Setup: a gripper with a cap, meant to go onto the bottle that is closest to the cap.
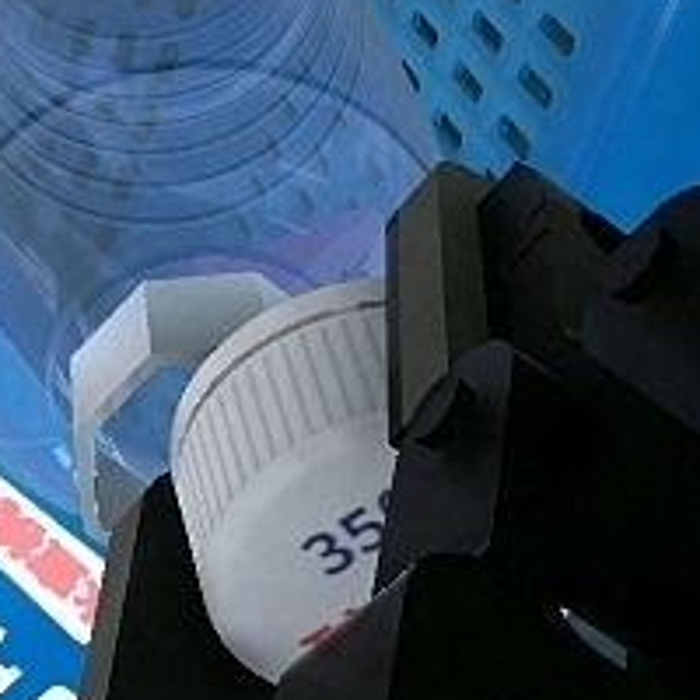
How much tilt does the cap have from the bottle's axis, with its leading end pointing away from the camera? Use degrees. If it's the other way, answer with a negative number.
-11
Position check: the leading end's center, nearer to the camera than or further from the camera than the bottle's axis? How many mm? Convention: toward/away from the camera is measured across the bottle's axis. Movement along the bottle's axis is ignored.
7.2 mm nearer
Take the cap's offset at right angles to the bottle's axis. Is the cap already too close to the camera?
Yes
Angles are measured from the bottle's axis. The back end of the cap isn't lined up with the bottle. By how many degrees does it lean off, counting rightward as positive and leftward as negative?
+4°
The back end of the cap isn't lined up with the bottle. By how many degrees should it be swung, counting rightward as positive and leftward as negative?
-4°
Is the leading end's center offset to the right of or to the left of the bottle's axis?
Right
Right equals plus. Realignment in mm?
-12.7 mm
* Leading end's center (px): (359, 426)
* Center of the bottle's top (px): (220, 470)
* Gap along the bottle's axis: 8.3 mm
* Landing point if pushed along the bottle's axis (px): (346, 376)
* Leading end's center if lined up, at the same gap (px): (228, 523)
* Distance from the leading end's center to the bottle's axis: 14.6 mm
